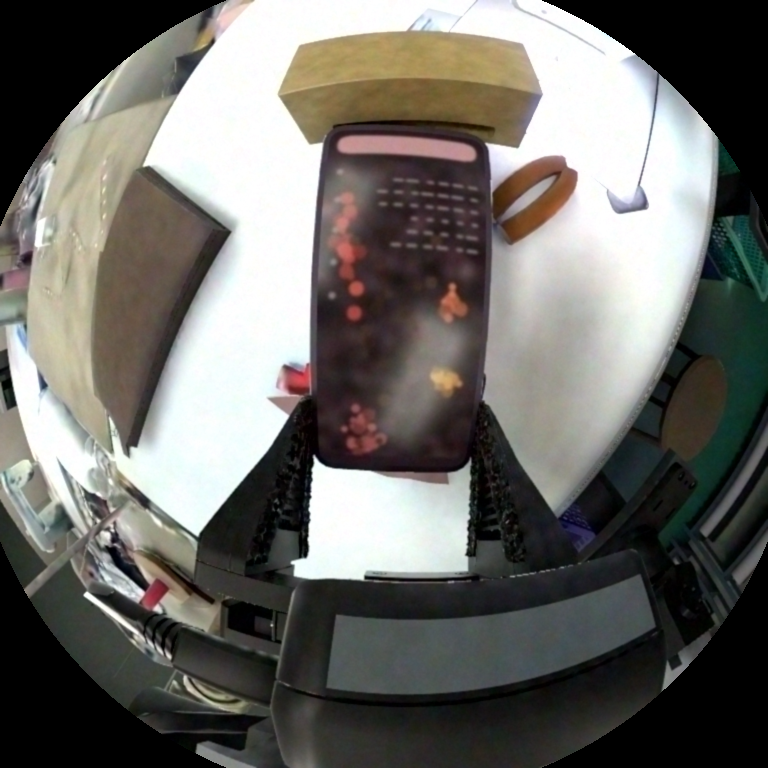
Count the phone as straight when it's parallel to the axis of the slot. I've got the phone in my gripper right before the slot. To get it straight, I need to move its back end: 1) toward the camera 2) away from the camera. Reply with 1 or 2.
1
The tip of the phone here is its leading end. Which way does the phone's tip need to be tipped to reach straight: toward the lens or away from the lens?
Away from the lens, by 7°.
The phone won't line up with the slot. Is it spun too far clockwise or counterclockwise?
It's spun 7° too far clockwise.
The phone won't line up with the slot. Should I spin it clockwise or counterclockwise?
Spin it 7° counterclockwise.
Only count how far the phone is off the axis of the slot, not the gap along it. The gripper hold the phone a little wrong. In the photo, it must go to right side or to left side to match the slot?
Right side
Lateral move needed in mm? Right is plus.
3 mm
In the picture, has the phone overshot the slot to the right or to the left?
It has overshot to the left.
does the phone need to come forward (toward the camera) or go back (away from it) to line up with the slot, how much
back, 3 mm
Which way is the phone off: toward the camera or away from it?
Toward the camera, 3 mm.
